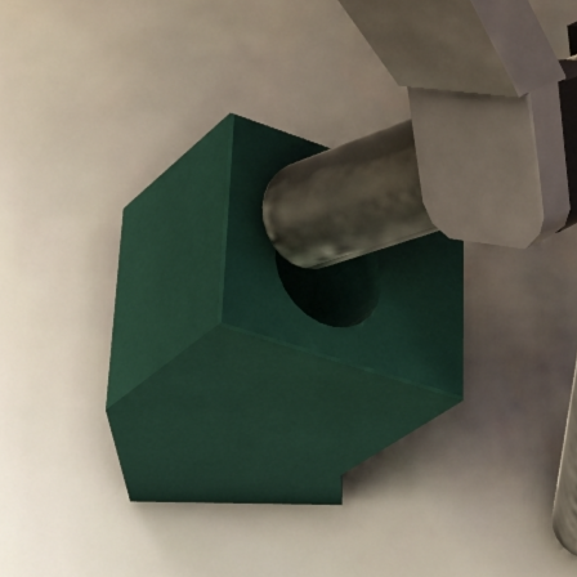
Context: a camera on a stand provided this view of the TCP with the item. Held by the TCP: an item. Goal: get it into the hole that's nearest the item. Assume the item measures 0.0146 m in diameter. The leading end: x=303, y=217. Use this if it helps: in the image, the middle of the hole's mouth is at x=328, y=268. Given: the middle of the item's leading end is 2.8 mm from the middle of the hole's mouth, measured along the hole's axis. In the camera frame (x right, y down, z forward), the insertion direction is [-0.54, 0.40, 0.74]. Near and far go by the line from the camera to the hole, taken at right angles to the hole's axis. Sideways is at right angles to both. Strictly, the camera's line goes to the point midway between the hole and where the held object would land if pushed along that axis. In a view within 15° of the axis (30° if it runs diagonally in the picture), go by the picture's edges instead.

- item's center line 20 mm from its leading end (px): x=396, y=184
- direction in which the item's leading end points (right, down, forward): [-0.62, 0.20, 0.76]
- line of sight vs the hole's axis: 41°
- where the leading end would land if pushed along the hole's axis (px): x=292, y=225
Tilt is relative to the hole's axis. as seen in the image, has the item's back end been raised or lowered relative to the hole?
it's been lowered.
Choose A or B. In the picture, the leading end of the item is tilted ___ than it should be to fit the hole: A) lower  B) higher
B
